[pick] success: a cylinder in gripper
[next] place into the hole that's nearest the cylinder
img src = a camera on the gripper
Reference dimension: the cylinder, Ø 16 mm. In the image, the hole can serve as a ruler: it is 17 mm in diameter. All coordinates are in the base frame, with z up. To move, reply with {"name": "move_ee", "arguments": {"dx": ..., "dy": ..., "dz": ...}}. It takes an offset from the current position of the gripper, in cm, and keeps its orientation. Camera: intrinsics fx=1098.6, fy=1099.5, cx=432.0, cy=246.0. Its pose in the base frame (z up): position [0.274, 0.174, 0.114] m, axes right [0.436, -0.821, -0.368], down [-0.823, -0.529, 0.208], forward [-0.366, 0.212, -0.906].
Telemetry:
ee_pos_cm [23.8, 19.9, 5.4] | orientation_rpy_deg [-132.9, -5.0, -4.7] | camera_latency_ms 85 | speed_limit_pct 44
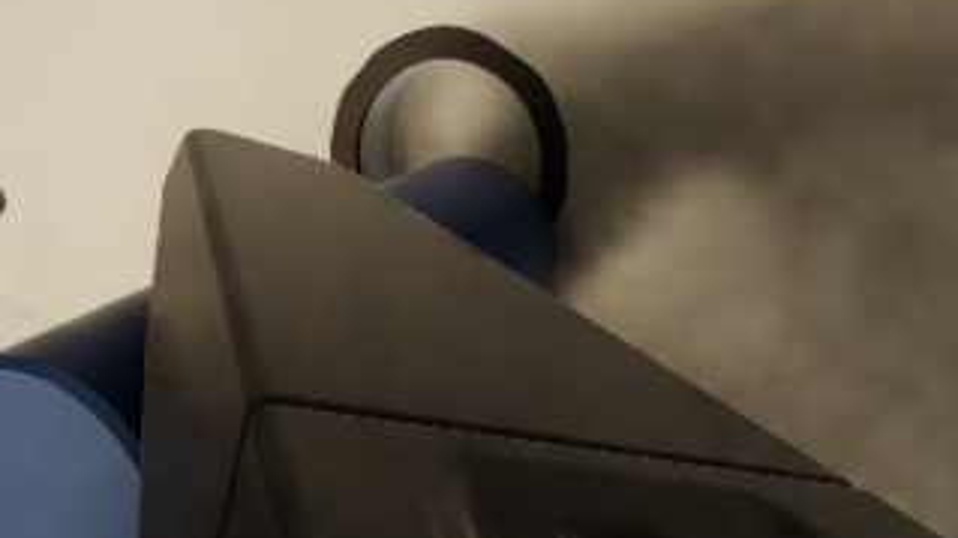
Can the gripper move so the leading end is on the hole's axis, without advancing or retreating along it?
{"name": "move_ee", "arguments": {"dx": 0.5, "dy": 0.6, "dz": 0.0}}
